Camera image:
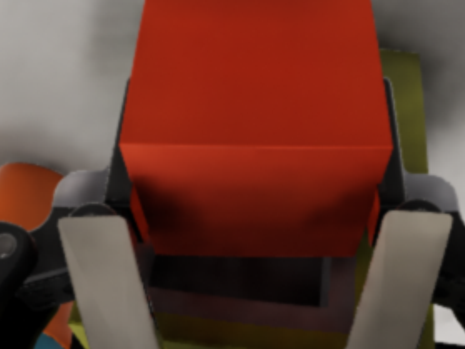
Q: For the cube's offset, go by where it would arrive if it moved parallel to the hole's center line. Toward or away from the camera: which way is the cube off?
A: Away from the camera

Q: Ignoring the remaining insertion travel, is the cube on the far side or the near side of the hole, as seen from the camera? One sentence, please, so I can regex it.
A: It is on the far side.

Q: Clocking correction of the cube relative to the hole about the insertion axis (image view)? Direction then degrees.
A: CW 6 deg

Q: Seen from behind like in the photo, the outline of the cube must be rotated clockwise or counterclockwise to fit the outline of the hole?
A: clockwise

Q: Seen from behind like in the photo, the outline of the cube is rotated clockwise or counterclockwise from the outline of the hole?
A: counterclockwise

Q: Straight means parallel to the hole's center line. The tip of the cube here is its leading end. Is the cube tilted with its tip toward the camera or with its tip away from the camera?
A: It's tilted 4° with its tip away from the camera.

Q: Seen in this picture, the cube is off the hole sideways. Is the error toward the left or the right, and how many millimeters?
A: Toward the right, 5.5 mm
